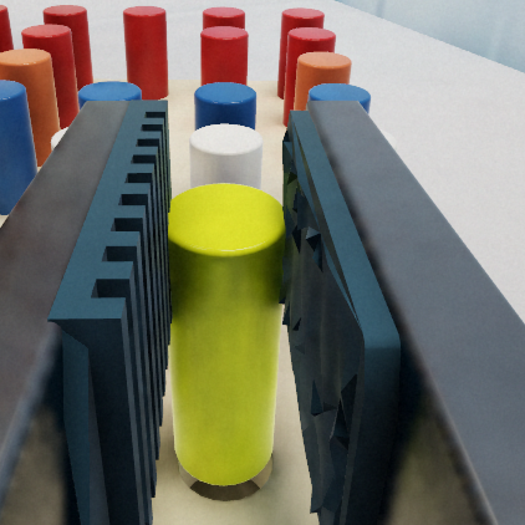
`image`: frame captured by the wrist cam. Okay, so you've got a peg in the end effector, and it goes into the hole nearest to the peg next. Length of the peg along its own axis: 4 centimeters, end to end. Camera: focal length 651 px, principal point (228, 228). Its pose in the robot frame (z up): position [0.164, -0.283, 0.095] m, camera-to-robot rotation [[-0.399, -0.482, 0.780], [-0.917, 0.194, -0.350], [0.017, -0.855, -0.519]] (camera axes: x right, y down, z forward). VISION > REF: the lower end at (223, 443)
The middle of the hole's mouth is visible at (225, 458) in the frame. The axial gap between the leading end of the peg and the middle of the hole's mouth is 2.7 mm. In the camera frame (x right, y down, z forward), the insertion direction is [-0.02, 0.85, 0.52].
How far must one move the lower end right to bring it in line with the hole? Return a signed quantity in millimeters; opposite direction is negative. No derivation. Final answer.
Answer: 0.3
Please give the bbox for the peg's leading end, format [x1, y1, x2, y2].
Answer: [174, 405, 272, 487]
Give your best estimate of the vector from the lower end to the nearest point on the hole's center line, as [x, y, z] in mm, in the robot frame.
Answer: [-0.5, -0.1, 0.0]
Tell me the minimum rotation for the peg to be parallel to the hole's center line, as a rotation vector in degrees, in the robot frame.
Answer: [2, 3, 0]
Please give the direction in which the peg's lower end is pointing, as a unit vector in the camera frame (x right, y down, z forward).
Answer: [-0.01, 0.82, 0.57]
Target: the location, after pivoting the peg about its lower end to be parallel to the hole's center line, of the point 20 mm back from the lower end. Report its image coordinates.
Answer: (225, 339)
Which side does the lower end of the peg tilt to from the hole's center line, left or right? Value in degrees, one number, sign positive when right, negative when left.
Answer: 1
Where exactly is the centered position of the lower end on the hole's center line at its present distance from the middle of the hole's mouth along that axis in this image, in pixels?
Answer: (225, 446)
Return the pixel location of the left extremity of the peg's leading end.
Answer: (174, 443)
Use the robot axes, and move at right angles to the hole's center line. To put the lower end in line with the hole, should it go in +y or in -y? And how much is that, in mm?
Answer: 0.1 mm -y
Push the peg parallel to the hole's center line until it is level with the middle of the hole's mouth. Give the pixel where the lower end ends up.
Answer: (223, 456)
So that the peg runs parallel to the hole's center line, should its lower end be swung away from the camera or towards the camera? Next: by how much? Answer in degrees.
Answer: 3° towards
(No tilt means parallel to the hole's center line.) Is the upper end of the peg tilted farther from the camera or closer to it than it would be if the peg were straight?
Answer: closer
